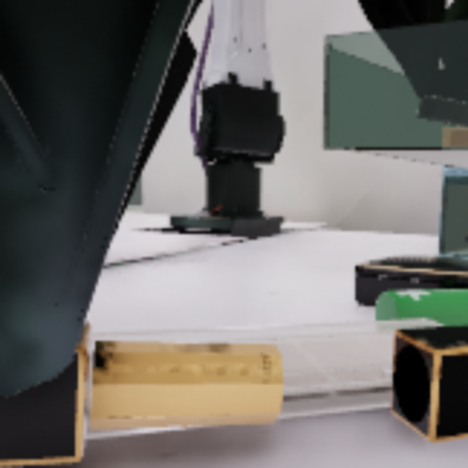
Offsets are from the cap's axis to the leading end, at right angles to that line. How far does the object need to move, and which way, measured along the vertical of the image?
3.1 mm toward the bottom
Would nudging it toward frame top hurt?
Yes
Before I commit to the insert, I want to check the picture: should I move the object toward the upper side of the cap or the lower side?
Move it toward the lower side in the picture.
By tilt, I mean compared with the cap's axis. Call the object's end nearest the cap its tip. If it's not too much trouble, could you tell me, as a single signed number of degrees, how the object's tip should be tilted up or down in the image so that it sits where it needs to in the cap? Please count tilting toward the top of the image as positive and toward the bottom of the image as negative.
+4.8°
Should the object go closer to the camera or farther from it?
Closer
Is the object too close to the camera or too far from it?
Too far
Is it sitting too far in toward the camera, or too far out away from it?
Too far out away from it
